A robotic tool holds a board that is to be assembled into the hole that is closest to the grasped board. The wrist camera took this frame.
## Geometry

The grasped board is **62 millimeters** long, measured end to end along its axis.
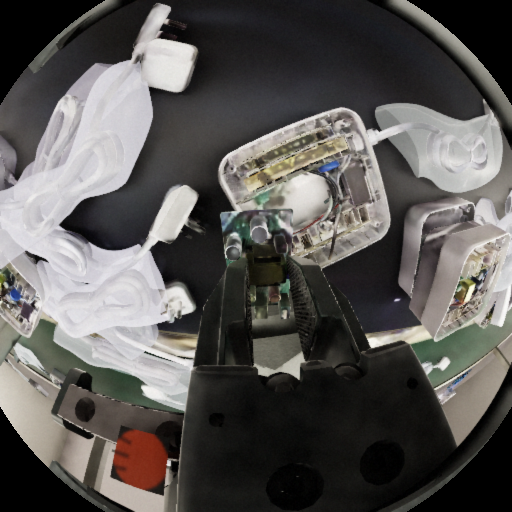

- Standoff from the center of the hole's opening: 9.4 mm
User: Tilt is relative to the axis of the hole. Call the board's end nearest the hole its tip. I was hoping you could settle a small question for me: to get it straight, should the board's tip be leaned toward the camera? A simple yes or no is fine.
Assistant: Yes
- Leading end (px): [261, 312]
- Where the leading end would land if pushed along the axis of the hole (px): [263, 323]
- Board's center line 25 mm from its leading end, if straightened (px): [253, 279]
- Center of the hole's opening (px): [269, 326]
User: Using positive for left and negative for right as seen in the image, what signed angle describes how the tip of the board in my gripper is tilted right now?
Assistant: 8°
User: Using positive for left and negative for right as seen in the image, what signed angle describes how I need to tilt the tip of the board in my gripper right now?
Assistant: -8°
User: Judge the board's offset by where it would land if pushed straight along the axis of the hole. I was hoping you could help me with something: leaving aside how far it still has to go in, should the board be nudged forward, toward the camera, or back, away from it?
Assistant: forward
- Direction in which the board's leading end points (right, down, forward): [0.04, 0.86, 0.51]
